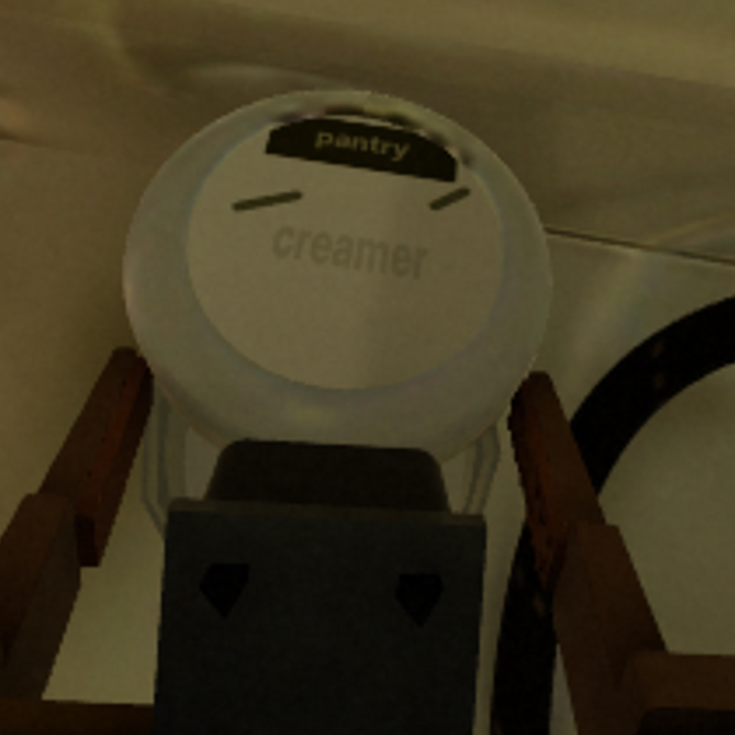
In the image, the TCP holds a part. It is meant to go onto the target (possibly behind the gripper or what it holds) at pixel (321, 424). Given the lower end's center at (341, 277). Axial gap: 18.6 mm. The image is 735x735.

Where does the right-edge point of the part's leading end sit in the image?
(537, 282)

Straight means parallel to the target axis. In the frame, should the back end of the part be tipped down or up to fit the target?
down

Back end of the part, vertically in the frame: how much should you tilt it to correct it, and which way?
11°, down

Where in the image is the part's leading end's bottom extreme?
(338, 493)

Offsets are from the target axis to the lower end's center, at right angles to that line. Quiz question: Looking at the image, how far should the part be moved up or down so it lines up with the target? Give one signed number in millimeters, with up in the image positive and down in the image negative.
-28.0 mm

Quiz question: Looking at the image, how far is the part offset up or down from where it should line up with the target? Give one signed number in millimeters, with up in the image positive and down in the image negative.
+28.0 mm

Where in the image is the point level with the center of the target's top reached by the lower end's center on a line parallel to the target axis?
(339, 301)

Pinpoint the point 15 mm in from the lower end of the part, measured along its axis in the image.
(344, 242)

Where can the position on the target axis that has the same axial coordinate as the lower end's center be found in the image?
(321, 410)
